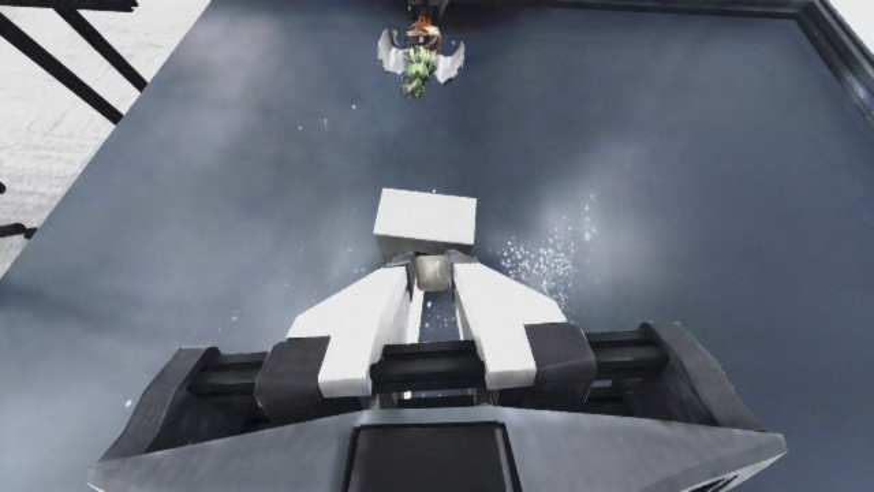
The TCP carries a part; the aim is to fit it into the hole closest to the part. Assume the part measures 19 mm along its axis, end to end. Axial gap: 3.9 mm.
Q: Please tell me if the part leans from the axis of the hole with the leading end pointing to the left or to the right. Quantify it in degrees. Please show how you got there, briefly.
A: Leading end at [431, 256]
10 mm back along its center line: [431, 273]
If it were straight, that would be at [429, 273]
The difference has a component of 2.8 px to the right
At about 1.8 px/mm, that's 2.8 / 1.8 = 1.6 mm
Its rear end leans asin(1.6 / 10) = 9° that way, so its leading end points to the left
=> 9° left

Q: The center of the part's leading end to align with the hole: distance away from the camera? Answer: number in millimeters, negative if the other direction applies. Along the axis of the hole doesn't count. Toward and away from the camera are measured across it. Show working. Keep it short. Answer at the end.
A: Leading end at [431, 256], hole at [417, 255]
Gap along the axis ≈ 3.9 mm
Pushed straight in, it lands at [431, 250]
Its miss has a component of 7.0 px nearer to the camera
Scale that way ≈ 0.65 px/mm
Offset = 7.0 / 0.65 = 10.8 mm
=> 10.8

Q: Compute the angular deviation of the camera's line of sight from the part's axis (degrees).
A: 68

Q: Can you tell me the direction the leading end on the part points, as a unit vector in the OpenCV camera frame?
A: [-0.05, -0.91, 0.40]

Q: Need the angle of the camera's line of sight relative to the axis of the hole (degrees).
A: 68

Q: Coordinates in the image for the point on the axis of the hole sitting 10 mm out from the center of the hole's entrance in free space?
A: [415, 271]
